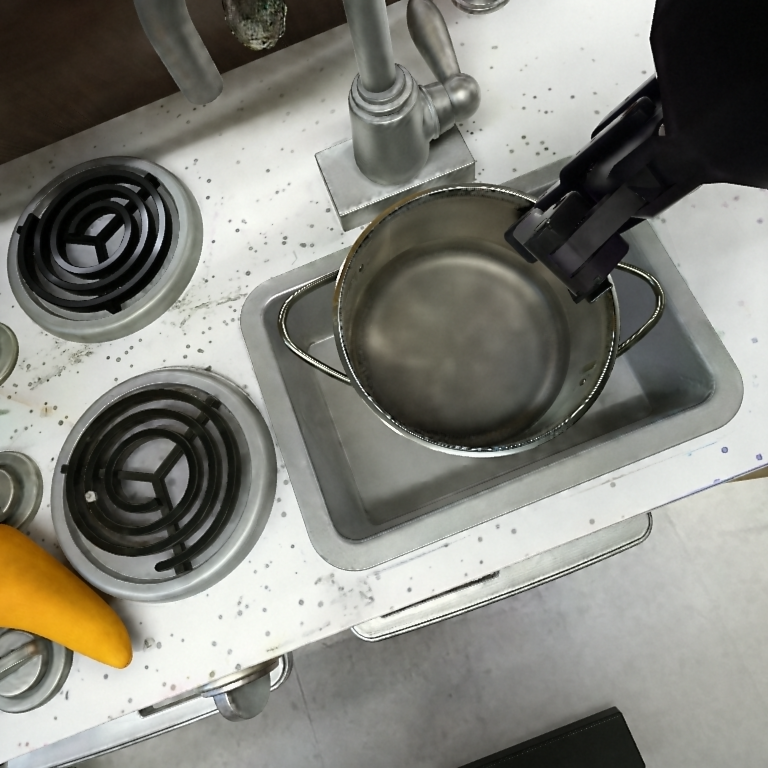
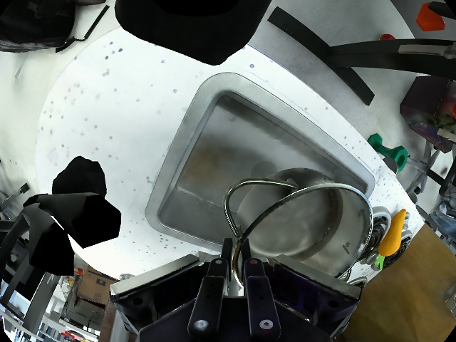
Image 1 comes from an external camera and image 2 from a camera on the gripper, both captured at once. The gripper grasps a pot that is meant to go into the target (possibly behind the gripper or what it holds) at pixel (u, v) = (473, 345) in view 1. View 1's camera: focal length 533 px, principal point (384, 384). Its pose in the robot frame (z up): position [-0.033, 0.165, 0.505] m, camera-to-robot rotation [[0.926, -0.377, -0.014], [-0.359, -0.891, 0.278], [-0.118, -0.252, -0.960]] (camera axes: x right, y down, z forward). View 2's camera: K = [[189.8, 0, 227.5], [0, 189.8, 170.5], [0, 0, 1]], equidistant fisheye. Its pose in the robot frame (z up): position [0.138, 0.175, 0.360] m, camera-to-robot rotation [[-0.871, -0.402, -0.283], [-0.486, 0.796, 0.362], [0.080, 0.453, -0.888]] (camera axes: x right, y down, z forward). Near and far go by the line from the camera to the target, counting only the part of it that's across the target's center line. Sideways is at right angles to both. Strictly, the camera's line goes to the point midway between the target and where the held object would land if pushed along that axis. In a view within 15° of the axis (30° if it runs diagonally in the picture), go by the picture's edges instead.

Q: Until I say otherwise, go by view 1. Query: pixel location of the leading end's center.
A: (456, 347)
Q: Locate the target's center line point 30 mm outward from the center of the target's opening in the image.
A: (475, 327)
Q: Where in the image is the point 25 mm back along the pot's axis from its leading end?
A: (463, 335)
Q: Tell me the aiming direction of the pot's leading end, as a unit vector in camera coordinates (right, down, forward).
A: [-0.01, 0.19, 0.98]
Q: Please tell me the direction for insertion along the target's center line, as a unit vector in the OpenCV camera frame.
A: [0.12, 0.25, 0.96]
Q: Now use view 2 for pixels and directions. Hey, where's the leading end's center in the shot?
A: (289, 217)
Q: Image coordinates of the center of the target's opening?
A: (276, 207)
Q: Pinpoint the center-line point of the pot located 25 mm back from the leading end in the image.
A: (297, 231)
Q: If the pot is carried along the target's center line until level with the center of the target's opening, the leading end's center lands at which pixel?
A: (285, 209)
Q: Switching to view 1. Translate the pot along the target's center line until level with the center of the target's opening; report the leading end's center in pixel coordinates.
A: (455, 355)
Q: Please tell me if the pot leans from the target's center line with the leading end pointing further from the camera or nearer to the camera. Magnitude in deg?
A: 2.8 degrees further
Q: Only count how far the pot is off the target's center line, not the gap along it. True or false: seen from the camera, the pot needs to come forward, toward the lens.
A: False
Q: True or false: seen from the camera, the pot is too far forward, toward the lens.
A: True
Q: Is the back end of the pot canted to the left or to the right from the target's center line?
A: Right
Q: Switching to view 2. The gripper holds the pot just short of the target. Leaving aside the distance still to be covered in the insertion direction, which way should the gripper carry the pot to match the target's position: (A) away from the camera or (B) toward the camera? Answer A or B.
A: B
